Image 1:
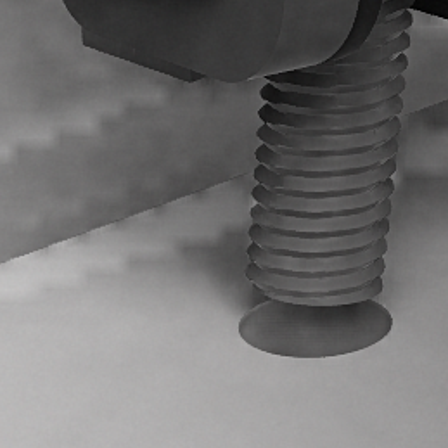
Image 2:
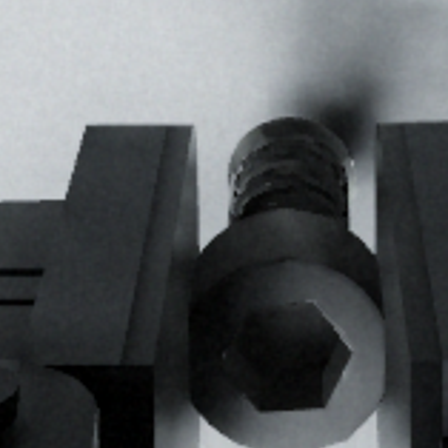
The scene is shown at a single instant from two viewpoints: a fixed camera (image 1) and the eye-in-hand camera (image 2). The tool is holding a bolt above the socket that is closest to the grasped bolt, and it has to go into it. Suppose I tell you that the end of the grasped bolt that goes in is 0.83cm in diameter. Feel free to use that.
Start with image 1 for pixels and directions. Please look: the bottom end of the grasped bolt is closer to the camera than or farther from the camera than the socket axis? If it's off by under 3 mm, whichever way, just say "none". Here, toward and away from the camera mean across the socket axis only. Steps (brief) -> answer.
Image 1: leading end at (312, 283), socket at (314, 322)
Image 2: leading end at (289, 186), socket at (291, 178)
Let g be the gap along the axis, d the offset away from image 1's camera, and s the offset to the right in image 1
s ≈ -0.1 mm
In image 1 it looks 2.5 mm out along the axis: 0.89 g + 0.45 d = 2.5
In image 2 it looks 0.6 mm out along the axis: 0.39 g - 0.86 d + 0.32 s = 0.6
Solving: g = 2.6 mm, d = 0.4 mm
Final answer: none
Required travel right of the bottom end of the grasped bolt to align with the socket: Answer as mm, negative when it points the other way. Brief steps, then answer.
Leading end at (312, 283), socket at (314, 322)
Gap along the axis ≈ 2.5 mm
Pushed straight in, it lands at (312, 319)
Its miss has a component of 2.0 px left
Scale that way ≈ 16.71 px/mm
Offset = 2.0 / 16.71 = 0.1 mm
Final answer: 0.1
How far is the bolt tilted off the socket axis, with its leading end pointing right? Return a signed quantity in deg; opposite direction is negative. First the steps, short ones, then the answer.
Leading end at (312, 283)
10 mm back along its center line: (327, 129)
If it were straight, that would be at (313, 135)
The difference has a component of 14.5 px right
At about 17.47 px/mm, that's 14.5 / 17.47 = 0.8 mm
Its back end leans asin(0.8 / 10) = 5° that way, so its leading end points left
Final answer: -5
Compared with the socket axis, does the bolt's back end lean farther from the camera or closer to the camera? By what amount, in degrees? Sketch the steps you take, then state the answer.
If it were straight, the bolt would be seen about 64° from end-on
It's seen about 69° from end-on
Its back end leans 69 - 64 = 5° farther from the camera, so its leading end points closer to the camera
Final answer: 5° farther
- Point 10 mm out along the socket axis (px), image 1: (315, 176)
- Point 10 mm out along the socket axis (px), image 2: (272, 233)
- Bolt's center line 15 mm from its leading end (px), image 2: (287, 270)
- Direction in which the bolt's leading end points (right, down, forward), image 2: [-0.01, -0.21, 0.98]
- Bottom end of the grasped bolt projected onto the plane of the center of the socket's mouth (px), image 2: (294, 172)
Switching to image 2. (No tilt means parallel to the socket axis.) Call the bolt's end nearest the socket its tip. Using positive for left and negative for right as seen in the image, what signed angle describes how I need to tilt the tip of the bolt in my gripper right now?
-6°
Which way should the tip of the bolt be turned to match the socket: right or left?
Right
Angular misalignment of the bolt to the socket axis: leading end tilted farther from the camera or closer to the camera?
Farther
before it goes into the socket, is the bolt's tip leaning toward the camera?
no
